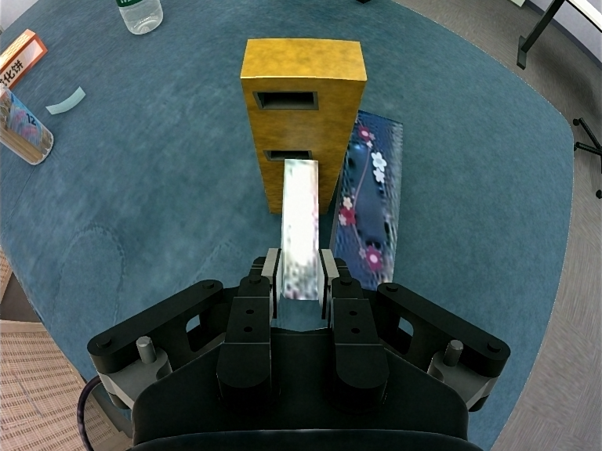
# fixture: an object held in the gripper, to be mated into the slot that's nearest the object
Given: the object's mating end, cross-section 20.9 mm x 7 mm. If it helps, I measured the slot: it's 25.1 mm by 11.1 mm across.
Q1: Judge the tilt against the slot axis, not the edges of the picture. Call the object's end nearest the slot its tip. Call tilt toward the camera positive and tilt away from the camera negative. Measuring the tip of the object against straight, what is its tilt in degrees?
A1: +9°

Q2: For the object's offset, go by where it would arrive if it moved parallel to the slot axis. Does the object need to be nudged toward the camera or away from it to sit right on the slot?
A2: Toward it

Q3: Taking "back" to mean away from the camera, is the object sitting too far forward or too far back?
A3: too far back

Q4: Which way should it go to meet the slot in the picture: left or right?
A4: Left

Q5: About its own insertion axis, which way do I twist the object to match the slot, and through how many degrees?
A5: Counterclockwise, through 6 degrees.

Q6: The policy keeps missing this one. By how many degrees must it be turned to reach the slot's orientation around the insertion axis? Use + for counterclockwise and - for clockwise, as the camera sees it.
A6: 6°

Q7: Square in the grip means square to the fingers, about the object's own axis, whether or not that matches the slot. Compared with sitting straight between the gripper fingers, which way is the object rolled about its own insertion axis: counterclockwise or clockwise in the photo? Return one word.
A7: clockwise
